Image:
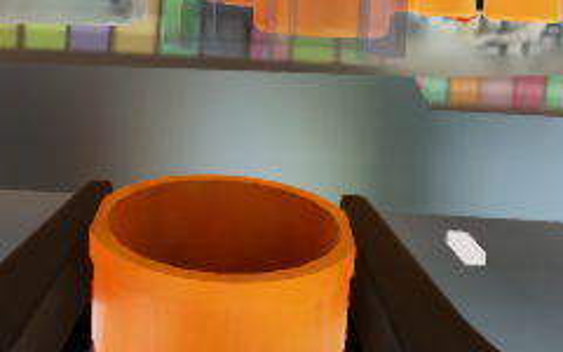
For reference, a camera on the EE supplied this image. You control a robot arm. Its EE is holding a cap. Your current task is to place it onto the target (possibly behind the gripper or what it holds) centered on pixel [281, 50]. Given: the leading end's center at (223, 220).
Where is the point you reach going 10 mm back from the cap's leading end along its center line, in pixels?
(219, 300)

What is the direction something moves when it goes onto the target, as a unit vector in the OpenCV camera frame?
[0.05, -1.00, 0.02]

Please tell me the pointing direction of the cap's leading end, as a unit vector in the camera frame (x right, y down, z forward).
[0.05, -0.99, -0.11]

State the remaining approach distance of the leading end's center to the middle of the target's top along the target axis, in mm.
21 mm

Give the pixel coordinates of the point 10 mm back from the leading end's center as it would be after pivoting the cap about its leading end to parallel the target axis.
(219, 304)

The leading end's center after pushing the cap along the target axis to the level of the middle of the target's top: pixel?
(232, 43)

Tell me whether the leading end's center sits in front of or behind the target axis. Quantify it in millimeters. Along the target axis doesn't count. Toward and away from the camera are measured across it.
Hard to tell from this view: probably between 6 mm behind and 22 mm behind. A closer look or another angle would help.

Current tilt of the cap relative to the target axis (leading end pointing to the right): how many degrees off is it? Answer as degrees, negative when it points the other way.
0

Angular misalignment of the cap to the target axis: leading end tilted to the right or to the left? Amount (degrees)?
0 degrees

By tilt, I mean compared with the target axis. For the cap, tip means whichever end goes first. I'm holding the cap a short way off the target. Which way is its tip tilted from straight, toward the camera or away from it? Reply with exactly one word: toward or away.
toward

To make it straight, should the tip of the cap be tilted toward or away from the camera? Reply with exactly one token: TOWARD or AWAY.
AWAY

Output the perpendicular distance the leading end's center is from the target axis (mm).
10

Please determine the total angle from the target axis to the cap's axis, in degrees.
8
